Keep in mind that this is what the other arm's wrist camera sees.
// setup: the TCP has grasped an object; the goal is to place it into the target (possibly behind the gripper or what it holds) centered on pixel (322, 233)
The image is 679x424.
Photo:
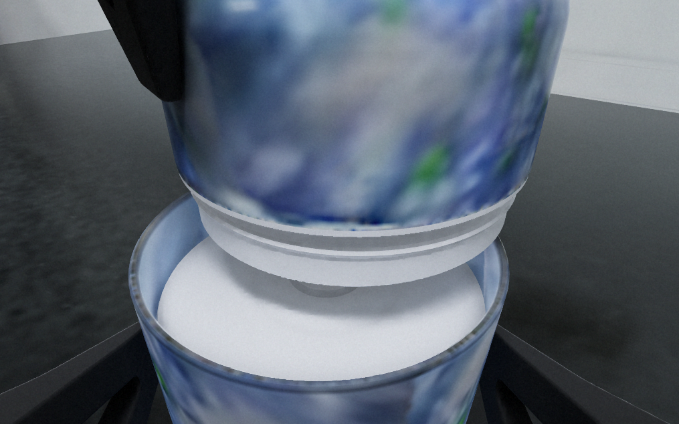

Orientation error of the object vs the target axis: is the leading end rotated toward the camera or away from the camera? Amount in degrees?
0 degrees
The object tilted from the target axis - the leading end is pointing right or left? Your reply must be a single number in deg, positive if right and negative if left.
1
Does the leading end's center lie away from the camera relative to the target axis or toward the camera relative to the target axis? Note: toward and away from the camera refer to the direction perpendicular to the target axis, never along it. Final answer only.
Away
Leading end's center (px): (351, 189)
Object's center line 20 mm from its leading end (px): (352, 121)
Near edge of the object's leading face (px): (355, 288)
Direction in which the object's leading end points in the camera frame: [0.00, 0.85, 0.52]
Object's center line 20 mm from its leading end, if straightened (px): (354, 121)
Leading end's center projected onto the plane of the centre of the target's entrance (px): (351, 197)
